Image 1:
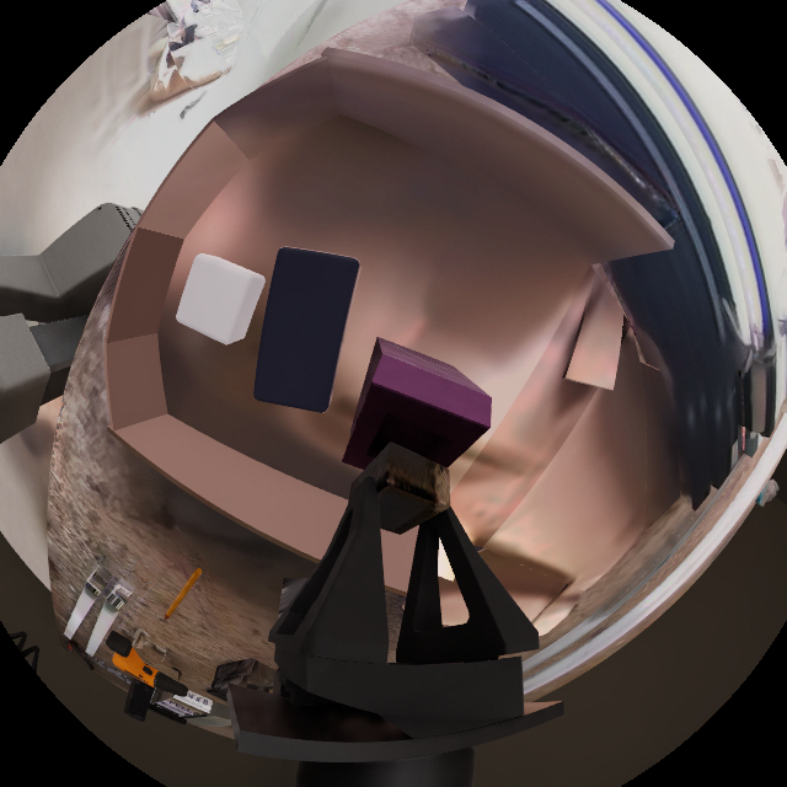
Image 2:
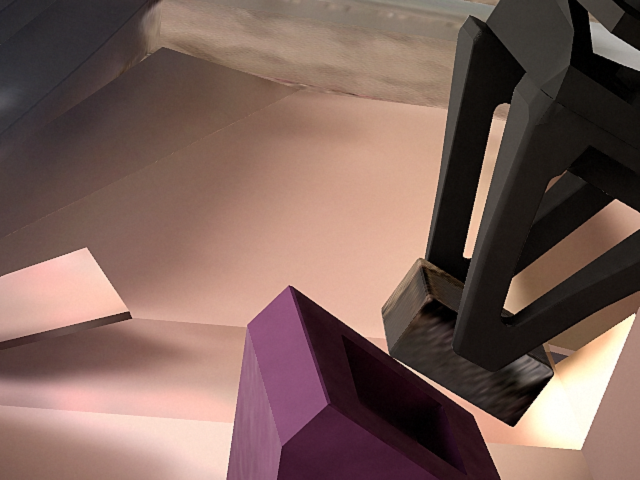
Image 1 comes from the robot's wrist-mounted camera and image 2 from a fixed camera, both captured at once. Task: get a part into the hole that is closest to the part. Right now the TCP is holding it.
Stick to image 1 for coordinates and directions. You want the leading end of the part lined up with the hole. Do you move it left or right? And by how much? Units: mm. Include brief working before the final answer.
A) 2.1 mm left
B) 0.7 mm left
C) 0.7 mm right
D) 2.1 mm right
Leading end at [397, 475], hole at [405, 448]
Gap along the axis ≈ 16.1 mm
Pushed straight in, it lands at [404, 448]
Its miss has a component of 1.4 px left
Scale that way ≈ 1.98 px/mm
Offset = 1.4 / 1.98 = 0.7 mm
So: C

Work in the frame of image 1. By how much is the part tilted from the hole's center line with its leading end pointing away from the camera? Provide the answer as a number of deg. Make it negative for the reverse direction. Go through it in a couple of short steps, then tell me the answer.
If it were straight, the part would be seen about 65° from end-on
It's seen about 58° from end-on
Its back end leans 65 - 58 = 7° toward the camera, so its leading end points away from the camera
So: 7

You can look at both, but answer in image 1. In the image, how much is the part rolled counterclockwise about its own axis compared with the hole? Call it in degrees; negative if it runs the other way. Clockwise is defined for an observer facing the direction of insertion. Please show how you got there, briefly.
Across its leading end, its midline runs from [367, 464] to [425, 486]
Matched to the hole, that would run from [365, 467] to [428, 483]
So it's rolled about 11° clockwise
So: -11

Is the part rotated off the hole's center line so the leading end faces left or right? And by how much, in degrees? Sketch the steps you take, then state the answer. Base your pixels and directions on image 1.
Leading end at [397, 475]
20 mm back along its center line: [393, 513]
If it were straight, that would be at [387, 514]
The difference has a component of 5.4 px right
At about 2.25 px/mm, that's 5.4 / 2.25 = 2.4 mm
Its back end leans asin(2.4 / 20) = 7° that way, so its leading end points left
So: Left, 7°

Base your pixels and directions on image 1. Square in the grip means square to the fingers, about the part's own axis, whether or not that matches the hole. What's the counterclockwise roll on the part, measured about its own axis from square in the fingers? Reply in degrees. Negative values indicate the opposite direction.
0
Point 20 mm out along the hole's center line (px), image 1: [397, 483]
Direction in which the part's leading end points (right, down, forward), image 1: [0.10, -0.68, 0.73]
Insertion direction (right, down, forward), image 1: [0.23, -0.74, 0.64]
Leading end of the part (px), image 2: [444, 368]
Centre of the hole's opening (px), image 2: [403, 404]
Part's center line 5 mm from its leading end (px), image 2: [454, 355]
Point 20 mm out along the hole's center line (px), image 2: [454, 358]
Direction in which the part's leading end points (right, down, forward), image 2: [-0.57, 0.78, 0.27]
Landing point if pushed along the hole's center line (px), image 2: [403, 405]

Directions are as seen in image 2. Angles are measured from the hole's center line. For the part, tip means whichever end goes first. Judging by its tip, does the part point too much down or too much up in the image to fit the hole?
down

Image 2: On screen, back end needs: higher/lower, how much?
Lower, 10°
